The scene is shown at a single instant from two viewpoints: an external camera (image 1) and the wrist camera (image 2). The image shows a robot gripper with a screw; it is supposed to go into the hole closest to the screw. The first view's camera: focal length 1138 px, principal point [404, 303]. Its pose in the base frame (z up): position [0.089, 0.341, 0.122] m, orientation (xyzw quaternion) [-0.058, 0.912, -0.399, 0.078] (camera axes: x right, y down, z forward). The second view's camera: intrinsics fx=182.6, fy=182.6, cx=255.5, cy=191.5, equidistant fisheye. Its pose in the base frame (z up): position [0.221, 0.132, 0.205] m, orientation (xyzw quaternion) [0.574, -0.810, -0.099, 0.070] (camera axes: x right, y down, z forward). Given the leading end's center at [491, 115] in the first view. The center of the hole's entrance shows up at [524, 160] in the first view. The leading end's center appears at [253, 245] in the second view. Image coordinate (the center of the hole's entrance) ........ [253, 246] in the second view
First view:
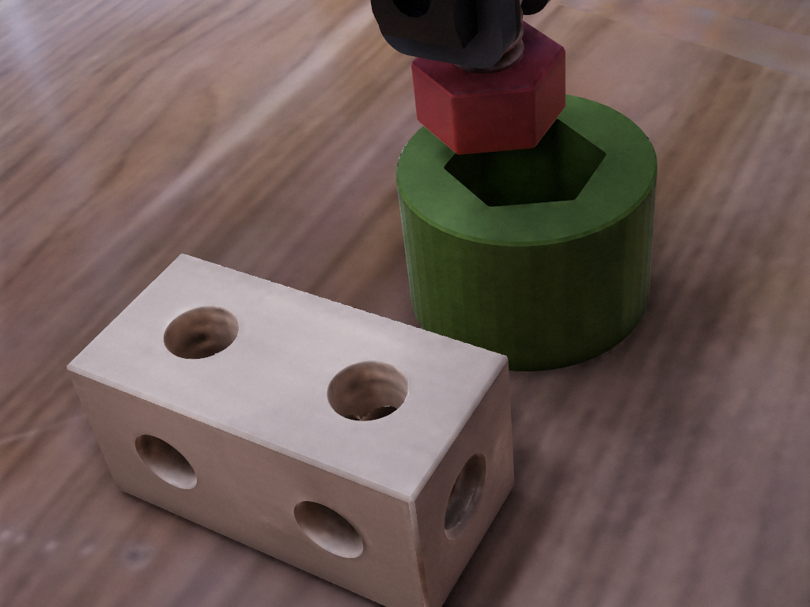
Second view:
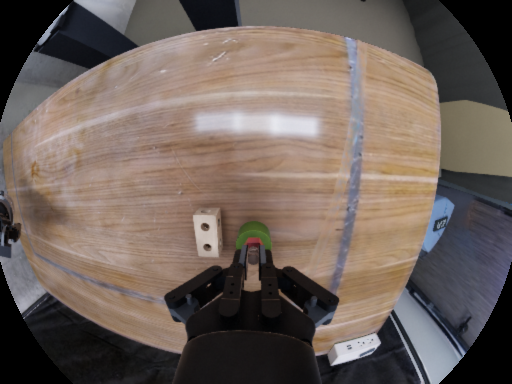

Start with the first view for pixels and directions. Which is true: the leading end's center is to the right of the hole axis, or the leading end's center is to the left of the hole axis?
left
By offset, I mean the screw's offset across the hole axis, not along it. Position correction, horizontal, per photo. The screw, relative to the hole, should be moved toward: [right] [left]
Right
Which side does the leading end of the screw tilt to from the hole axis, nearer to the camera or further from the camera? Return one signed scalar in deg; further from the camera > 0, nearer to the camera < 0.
1
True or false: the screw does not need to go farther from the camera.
True
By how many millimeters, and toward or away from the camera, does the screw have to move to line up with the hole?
3 mm toward the camera.
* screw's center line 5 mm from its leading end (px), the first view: [489, 91]
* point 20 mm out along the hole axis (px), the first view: [521, 61]
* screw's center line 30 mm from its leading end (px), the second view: [253, 259]
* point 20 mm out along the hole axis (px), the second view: [253, 255]
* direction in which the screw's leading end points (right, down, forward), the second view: [0.01, -0.25, 0.97]
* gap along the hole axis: 8 mm
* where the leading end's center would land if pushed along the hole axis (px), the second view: [253, 242]
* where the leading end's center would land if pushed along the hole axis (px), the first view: [493, 152]
